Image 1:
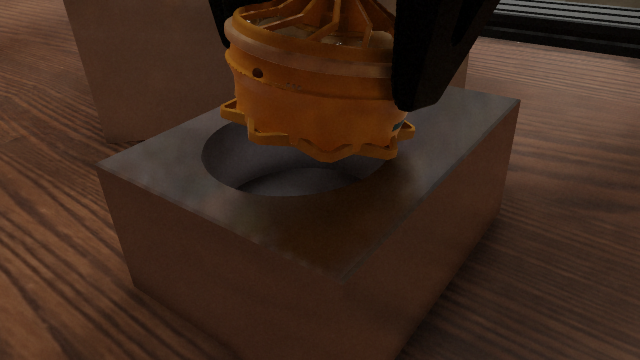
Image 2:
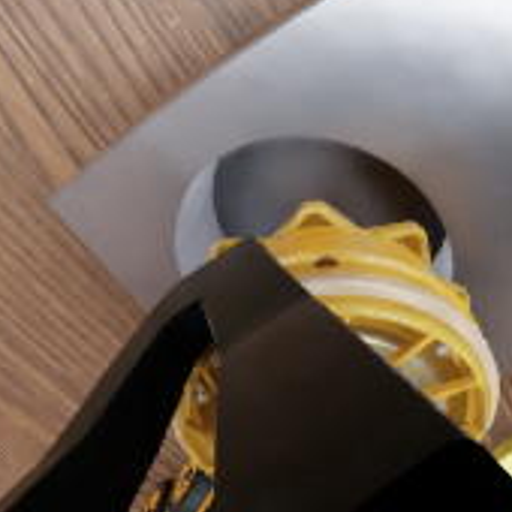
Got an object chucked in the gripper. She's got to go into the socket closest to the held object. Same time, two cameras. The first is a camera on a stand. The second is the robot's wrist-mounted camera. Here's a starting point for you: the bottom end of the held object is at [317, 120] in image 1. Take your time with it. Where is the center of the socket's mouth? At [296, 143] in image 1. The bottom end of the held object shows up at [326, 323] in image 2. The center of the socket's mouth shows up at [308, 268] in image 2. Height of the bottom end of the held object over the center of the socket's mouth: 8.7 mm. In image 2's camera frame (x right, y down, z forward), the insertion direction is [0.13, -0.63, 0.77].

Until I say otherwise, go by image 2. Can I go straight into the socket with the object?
Not yet. Tilt the object's rear end 11 degrees left, pivoting on its leading end. Move the object 6.0 mm left and 4.2 mm to the near side. Then guide it straight in.

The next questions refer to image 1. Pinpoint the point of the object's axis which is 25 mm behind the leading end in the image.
[332, 24]

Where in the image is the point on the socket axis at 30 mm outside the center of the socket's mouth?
[288, 36]

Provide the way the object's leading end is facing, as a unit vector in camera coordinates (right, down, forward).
[-0.14, 0.86, 0.48]

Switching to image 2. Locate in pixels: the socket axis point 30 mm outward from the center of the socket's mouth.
[272, 382]

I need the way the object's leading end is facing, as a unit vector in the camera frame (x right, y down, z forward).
[-0.06, -0.65, 0.75]

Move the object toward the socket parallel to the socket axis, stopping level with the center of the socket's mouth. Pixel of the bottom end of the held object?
[334, 294]

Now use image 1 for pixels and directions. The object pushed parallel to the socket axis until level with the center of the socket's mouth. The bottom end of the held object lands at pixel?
[319, 149]

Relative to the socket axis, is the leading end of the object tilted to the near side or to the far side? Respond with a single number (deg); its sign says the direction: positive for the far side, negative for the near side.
-2

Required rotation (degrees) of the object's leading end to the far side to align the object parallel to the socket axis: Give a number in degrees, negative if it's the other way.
2
